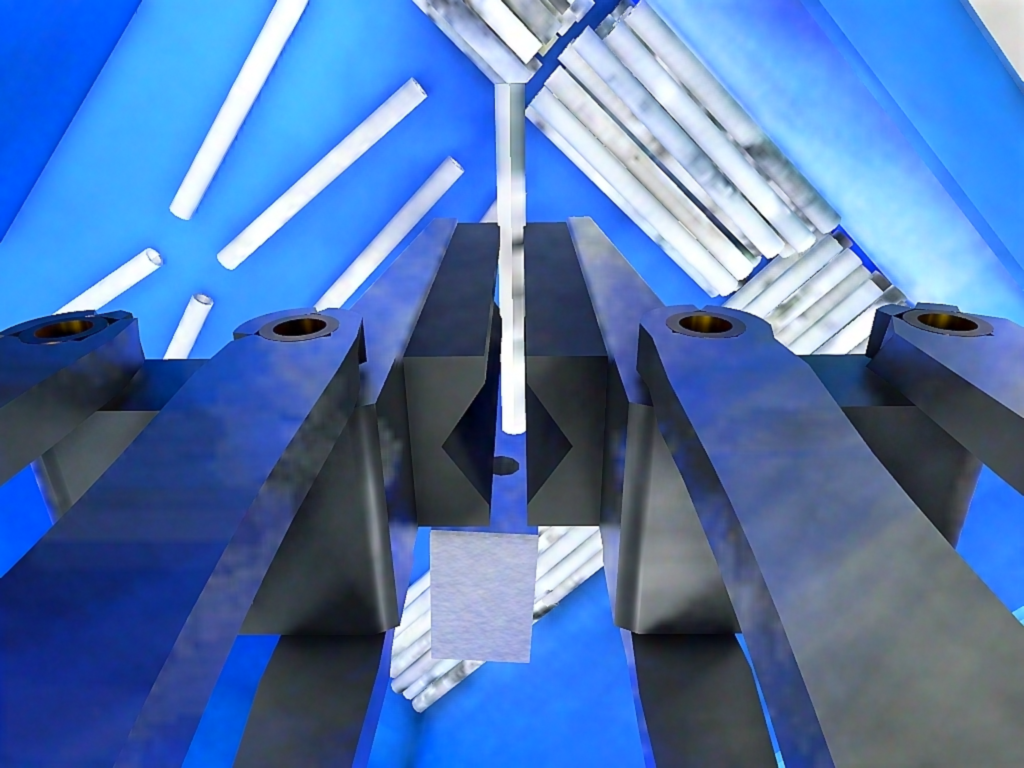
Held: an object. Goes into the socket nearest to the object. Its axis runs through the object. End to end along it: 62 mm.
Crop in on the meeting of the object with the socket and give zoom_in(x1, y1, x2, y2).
zoom_in(360, 270, 620, 530)
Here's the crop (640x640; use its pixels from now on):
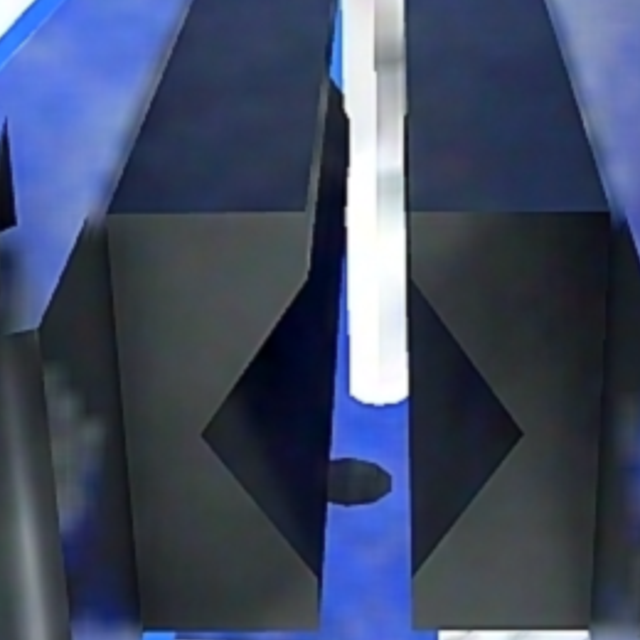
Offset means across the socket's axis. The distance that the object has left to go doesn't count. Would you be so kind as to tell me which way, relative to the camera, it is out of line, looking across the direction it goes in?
Away from the camera
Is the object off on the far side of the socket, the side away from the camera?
Yes
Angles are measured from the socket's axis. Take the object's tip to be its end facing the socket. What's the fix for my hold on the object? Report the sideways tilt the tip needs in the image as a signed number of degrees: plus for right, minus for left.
-3.5°
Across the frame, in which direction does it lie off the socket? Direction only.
right
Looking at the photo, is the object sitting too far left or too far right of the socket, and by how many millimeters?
Too far right, 2.3 mm
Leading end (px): (380, 389)
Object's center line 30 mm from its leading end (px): (374, 25)
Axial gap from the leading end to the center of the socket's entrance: 7.3 mm
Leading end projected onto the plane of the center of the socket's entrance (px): (376, 466)
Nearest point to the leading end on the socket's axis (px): (351, 403)
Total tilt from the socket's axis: 3.5 deg
